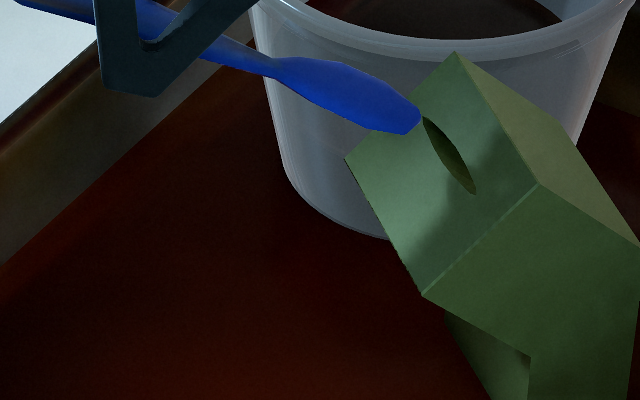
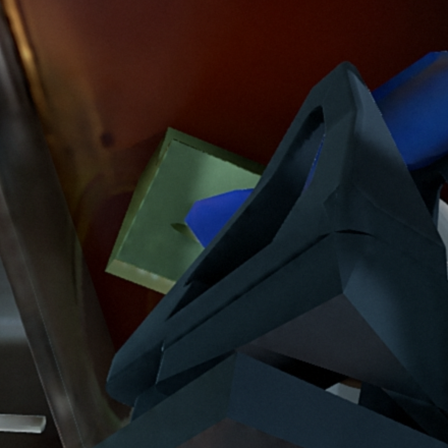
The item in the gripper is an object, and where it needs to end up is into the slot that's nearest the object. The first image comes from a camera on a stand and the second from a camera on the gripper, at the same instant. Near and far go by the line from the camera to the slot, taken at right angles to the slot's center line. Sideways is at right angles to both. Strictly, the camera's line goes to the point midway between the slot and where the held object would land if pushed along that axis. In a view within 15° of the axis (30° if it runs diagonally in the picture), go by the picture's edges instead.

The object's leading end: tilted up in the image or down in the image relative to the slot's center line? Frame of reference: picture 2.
Down

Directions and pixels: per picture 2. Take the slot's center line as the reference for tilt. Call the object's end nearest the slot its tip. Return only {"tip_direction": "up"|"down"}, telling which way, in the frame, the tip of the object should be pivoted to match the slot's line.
{"tip_direction": "up"}

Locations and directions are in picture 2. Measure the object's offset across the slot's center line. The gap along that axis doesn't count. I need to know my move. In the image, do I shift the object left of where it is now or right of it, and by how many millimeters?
Right of it, 6.7 mm

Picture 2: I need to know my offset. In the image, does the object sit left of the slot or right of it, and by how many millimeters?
Left of it, 6.7 mm

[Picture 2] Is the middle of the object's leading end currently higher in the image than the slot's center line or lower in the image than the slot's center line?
Lower

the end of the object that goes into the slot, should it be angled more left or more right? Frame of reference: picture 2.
right

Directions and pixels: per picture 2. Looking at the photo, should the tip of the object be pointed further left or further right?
It should be pointed further right.

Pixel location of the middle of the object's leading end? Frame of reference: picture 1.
(416, 115)

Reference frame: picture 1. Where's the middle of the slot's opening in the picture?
(449, 155)

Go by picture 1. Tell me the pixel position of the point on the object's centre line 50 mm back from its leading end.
(249, 56)

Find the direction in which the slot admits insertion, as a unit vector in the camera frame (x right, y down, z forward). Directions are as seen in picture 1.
[0.63, 0.36, 0.69]

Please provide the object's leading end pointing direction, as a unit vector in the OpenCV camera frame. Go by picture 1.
[0.88, 0.29, 0.39]

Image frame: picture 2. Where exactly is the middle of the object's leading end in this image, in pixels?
(210, 245)

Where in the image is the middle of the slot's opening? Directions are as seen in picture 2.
(216, 241)

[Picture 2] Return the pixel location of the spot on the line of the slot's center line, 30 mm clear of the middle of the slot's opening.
(235, 230)

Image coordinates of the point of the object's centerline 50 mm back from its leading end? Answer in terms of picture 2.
(303, 189)

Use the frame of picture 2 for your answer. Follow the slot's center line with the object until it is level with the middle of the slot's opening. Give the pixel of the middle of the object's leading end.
(196, 253)

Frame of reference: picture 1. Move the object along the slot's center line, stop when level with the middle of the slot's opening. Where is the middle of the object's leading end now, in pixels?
(472, 150)
